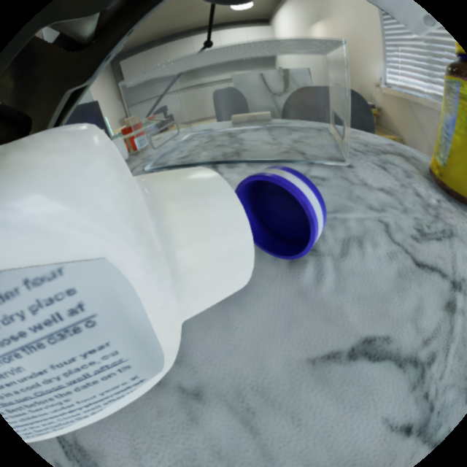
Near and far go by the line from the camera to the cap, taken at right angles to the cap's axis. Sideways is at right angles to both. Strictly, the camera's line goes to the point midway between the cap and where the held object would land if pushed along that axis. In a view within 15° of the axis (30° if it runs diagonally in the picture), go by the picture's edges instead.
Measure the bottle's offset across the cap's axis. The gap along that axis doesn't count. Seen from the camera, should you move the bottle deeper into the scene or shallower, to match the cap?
Deeper
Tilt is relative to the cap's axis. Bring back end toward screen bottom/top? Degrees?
Toward screen bottom, 15°
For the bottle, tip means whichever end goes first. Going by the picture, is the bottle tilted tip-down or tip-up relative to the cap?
tip-down
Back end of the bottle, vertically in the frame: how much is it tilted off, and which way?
15°, up
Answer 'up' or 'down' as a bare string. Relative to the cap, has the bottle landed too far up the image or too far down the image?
up
